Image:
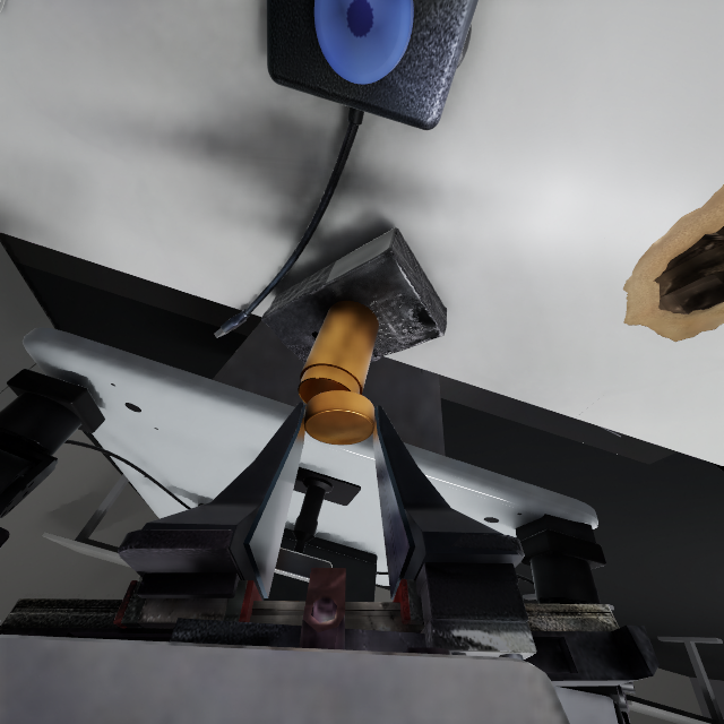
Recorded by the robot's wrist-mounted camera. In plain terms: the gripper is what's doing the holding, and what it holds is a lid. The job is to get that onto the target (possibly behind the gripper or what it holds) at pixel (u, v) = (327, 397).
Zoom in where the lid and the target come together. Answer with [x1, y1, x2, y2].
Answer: [260, 330, 430, 500]
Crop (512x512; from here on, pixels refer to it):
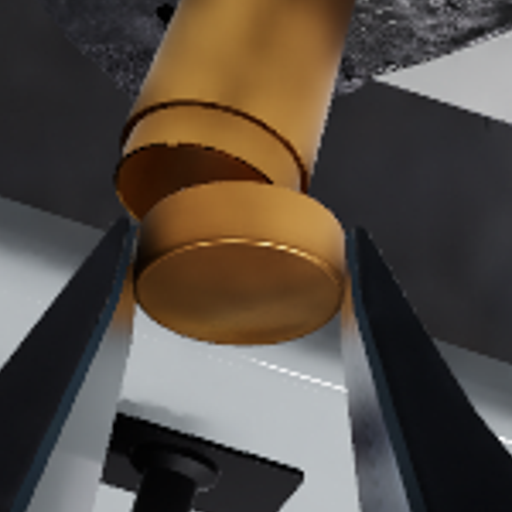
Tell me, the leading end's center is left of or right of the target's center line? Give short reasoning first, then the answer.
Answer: Leading end at (242, 242), target at (201, 202)
Gap along the axis ≈ 5.8 mm
Pushed straight on, it lands at (250, 214)
Its miss has a component of 50.4 px right
Scale that way ≈ 6.01 px/mm
Offset = 50.4 / 6.01 = 8.4 mm
Answer: right
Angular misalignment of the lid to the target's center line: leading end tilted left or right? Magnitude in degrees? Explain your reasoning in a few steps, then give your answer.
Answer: Leading end at (242, 242)
10 mm back along its center line: (239, 296)
If it were straight, that would be at (226, 295)
The difference has a component of 12.6 px right
At about 6.44 px/mm, that's 12.6 / 6.44 = 2.0 mm
Its back end leans asin(2.0 / 10) = 12° that way, so its leading end points left
Answer: 12° left
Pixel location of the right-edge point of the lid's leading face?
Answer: (341, 256)
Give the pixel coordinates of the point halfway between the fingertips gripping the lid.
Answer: (242, 240)
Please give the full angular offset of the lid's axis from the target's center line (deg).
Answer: 11
